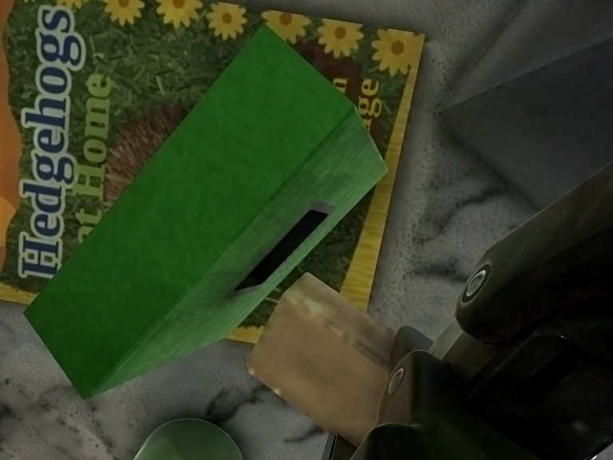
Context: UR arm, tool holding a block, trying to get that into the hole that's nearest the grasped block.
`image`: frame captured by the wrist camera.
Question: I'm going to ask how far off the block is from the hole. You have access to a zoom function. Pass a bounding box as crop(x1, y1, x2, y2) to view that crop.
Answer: crop(100, 110, 450, 460)
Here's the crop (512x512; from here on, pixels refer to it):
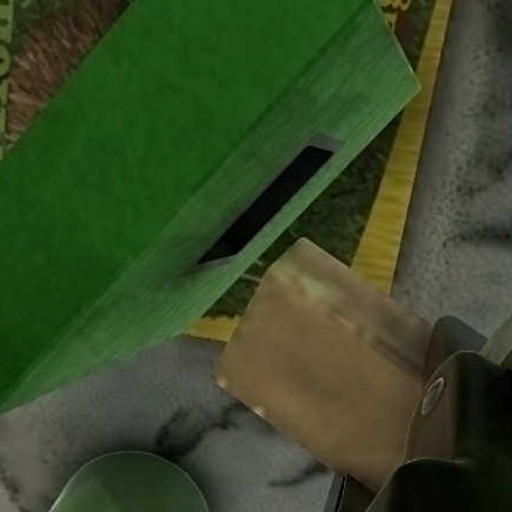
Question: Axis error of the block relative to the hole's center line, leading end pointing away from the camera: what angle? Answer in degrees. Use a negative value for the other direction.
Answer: 0.1
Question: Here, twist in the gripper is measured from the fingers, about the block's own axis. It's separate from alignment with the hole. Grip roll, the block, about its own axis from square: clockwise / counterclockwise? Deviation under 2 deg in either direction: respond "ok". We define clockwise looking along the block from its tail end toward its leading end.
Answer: counterclockwise
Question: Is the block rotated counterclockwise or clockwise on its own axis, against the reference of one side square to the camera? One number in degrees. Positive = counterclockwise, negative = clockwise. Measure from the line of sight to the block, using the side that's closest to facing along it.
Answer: 35.4
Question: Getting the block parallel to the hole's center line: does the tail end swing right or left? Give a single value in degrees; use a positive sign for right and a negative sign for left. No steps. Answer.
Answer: -13.5
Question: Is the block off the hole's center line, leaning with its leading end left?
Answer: yes
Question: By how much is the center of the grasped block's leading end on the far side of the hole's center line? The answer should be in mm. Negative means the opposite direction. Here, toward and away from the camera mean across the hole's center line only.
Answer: -4.6
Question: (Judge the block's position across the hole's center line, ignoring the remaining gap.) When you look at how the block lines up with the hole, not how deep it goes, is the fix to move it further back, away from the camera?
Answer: Yes
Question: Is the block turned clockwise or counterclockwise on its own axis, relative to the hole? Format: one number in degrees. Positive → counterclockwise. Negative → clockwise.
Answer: 15.4
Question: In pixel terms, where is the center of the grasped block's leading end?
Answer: [255, 304]
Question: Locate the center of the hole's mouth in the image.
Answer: [268, 205]
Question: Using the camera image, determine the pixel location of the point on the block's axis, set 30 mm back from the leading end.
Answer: [405, 409]
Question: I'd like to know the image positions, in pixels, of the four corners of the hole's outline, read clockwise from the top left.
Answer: [308, 144], [335, 152], [236, 255], [194, 265]
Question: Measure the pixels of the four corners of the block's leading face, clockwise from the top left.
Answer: [267, 265], [302, 234], [246, 336], [207, 378]
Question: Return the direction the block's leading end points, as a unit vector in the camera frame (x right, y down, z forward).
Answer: [-0.83, -0.53, 0.19]
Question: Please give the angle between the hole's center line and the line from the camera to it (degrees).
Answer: 76.9 deg
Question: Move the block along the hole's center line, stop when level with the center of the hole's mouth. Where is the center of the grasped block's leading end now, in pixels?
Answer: [209, 251]
